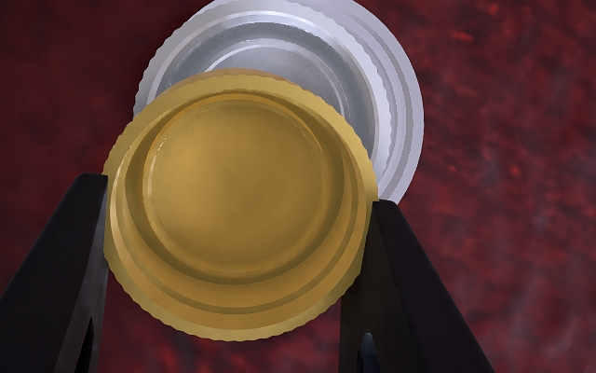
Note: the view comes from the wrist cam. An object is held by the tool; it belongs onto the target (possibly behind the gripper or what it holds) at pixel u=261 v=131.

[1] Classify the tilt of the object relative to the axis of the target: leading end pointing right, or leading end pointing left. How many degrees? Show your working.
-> Leading end at (236, 181)
10 mm back along its center line: (239, 207)
If it were straight, that would be at (228, 195)
The difference has a component of 10.9 px right
At about 8.57 px/mm, that's 10.9 / 8.57 = 1.3 mm
Its back end leans asin(1.3 / 10) = 7° that way, so its leading end points left
=> 7° left
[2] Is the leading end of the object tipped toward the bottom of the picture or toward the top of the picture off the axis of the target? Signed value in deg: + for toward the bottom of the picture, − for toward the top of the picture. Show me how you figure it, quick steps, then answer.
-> Leading end at (236, 181)
10 mm back along its center line: (239, 207)
If it were straight, that would be at (228, 195)
The difference has a component of 11.8 px toward the bottom of the picture
At about 8.44 px/mm, that's 11.8 / 8.44 = 1.4 mm
Its back end leans asin(1.4 / 10) = 8° that way, so its leading end points toward the top of the picture
=> -8
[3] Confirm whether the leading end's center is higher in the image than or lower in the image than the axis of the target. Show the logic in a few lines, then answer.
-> Leading end at (236, 181), target at (261, 131)
Gap along the axis ≈ 4.2 mm
Pushed straight on, it lands at (239, 176)
Its miss has a component of 45.3 px toward the bottom of the picture
Scale that way ≈ 7.36 px/mm
Offset = 45.3 / 7.36 = 6.2 mm
=> Lower
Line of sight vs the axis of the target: 6°
